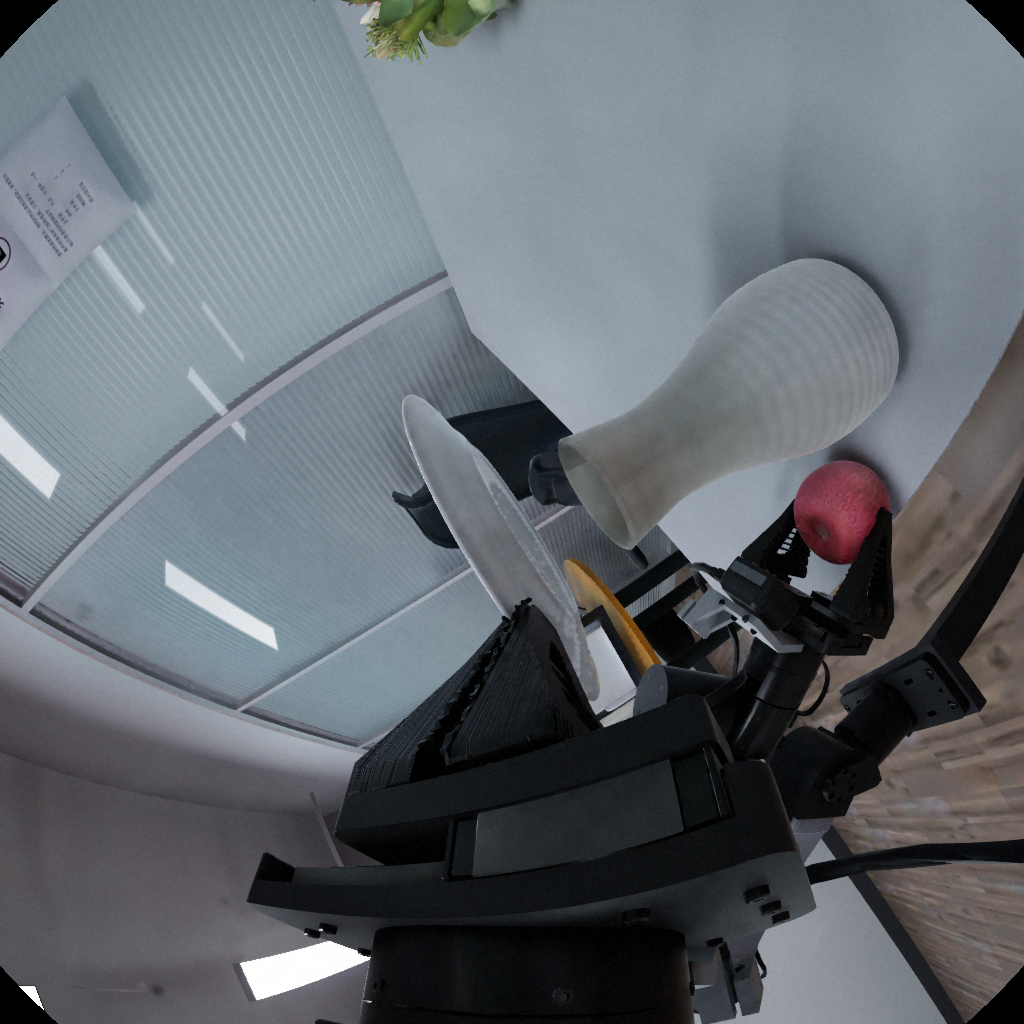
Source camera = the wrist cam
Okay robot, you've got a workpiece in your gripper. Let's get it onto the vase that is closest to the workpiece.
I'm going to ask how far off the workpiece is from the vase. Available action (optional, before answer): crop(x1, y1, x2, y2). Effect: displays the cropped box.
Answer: crop(410, 350, 740, 680)
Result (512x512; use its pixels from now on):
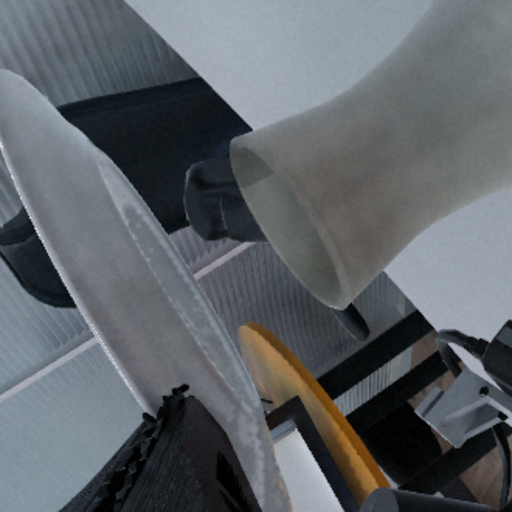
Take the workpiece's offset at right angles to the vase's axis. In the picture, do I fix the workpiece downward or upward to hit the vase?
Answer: Fix it downward in the picture.
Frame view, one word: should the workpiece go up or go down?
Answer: down
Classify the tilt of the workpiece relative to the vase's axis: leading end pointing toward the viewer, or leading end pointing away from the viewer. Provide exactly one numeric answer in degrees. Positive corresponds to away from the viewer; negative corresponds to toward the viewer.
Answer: -10
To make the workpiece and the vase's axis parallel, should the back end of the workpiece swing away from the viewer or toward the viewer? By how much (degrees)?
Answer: 10° toward
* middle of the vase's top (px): [284, 226]
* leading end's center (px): [182, 282]
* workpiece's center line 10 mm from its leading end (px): [152, 300]
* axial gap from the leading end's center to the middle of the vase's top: 33.9 mm
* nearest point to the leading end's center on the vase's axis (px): [187, 289]
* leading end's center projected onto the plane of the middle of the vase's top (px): [279, 219]
